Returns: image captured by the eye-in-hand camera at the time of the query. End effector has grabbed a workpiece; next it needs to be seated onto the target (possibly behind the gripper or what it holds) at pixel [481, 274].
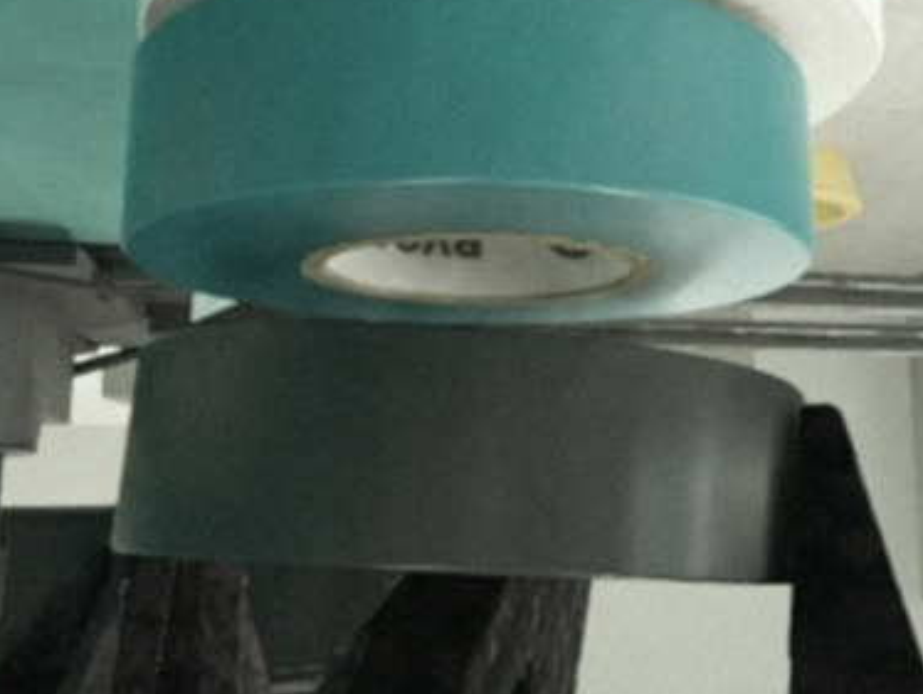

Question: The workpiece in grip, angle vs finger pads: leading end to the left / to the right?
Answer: Left
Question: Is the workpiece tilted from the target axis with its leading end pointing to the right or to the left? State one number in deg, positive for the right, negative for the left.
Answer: 4
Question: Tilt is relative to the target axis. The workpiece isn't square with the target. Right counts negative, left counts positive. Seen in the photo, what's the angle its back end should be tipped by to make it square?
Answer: -4°
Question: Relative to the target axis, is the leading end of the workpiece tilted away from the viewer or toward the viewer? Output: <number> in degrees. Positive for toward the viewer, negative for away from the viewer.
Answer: -2
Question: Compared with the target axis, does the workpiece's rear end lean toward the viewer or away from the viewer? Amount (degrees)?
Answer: Toward, 2°
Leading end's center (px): (484, 383)
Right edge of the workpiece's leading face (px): (795, 404)
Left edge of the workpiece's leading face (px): (151, 360)
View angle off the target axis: 79°
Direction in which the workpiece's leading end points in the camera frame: [0.05, -0.98, 0.21]
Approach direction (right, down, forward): [-0.01, -0.98, 0.18]
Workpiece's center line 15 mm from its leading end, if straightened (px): (482, 529)
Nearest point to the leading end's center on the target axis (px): (480, 383)
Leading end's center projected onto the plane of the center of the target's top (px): (485, 274)
